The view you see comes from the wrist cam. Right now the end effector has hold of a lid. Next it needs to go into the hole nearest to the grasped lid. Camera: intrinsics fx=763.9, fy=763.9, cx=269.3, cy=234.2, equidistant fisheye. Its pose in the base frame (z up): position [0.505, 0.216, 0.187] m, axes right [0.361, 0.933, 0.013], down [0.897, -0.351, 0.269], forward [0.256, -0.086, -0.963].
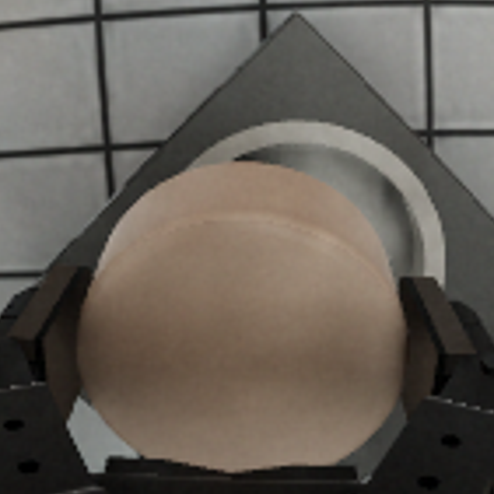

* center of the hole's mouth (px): (297, 271)
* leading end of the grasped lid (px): (244, 299)
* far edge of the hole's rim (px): (302, 387)
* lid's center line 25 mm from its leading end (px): (241, 368)
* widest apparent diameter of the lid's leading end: 293 px
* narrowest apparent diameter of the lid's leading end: 251 px
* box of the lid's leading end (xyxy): [99, 160, 390, 412]
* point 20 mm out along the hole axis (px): (301, 299)

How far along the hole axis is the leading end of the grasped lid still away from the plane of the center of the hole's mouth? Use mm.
Can't tell exactly from this far: probably 26 to 46 mm. A closer look would help.
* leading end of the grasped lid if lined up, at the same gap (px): (304, 316)
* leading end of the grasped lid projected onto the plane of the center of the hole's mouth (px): (246, 256)

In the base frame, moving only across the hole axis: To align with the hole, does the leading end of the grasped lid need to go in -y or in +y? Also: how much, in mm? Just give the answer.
+y, 11 mm

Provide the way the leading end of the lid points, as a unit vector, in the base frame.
[-0.17, 0.08, -0.98]

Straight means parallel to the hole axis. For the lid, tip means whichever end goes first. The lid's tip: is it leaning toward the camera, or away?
toward

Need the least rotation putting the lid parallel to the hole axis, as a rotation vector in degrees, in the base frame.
[-4, -10, 0]

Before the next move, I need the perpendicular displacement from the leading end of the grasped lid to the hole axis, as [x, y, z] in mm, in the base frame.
[8.5, 10.5, 0.0]

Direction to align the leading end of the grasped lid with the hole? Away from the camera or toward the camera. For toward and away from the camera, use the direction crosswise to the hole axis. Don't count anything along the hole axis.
away

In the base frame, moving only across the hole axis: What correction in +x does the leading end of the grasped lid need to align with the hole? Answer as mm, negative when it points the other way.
9
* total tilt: 11°
